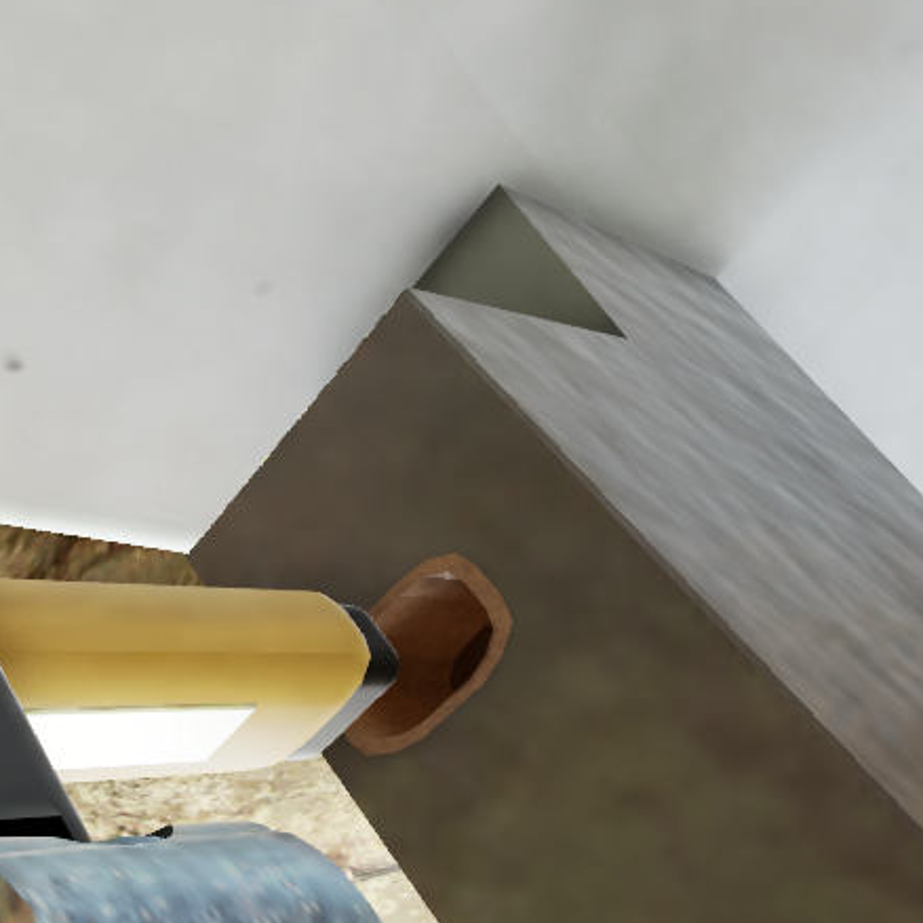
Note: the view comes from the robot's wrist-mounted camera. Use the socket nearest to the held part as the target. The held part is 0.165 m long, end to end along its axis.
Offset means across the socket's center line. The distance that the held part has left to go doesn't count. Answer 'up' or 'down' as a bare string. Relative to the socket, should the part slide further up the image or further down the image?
up
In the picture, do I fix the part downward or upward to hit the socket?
Fix it upward in the picture.
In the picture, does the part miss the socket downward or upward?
It misses downward in the picture.
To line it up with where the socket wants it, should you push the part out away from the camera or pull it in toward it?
Push out
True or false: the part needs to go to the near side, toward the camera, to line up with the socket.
False
